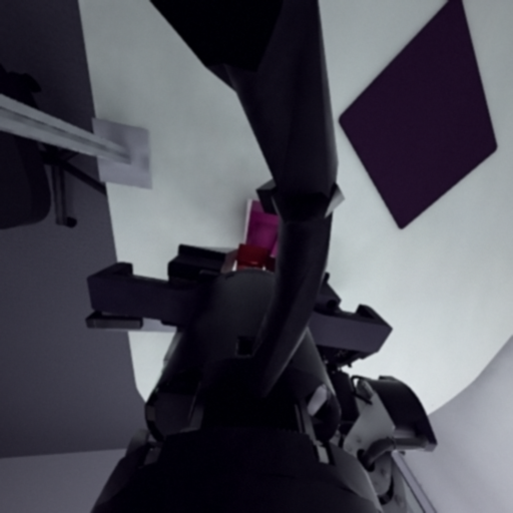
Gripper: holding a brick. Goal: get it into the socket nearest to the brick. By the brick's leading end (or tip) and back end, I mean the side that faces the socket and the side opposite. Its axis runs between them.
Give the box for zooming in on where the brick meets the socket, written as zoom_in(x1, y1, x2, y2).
zoom_in(210, 200, 320, 310)
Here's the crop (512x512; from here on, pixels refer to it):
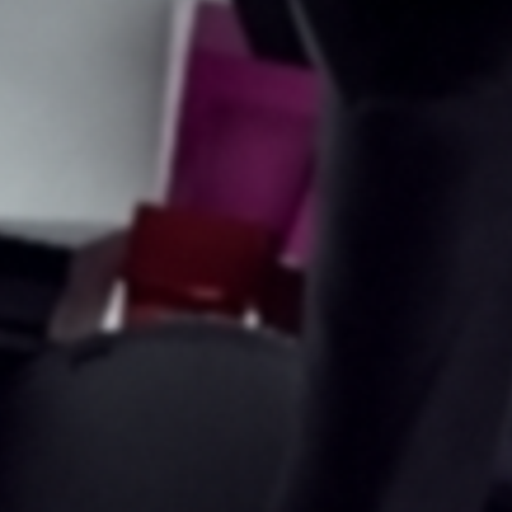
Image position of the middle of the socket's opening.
x=249, y=190
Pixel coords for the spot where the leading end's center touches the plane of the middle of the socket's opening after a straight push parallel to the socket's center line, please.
x=202, y=178
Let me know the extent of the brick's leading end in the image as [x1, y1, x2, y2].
[128, 199, 269, 307]
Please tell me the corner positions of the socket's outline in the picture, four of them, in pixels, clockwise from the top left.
x=209, y=95, x=335, y=118, x=280, y=265, x=180, y=248
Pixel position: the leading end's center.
x=189, y=261
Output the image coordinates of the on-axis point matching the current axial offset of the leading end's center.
x=241, y=273
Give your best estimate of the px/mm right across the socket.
3.4
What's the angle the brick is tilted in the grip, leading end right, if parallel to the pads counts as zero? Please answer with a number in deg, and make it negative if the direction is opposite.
-1
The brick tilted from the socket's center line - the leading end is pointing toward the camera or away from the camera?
Toward
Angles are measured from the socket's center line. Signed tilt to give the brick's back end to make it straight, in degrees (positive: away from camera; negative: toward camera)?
-15°
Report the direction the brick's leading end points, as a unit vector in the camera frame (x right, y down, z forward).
[0.13, -0.92, 0.38]
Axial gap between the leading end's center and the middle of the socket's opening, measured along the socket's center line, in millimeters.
31.0 mm
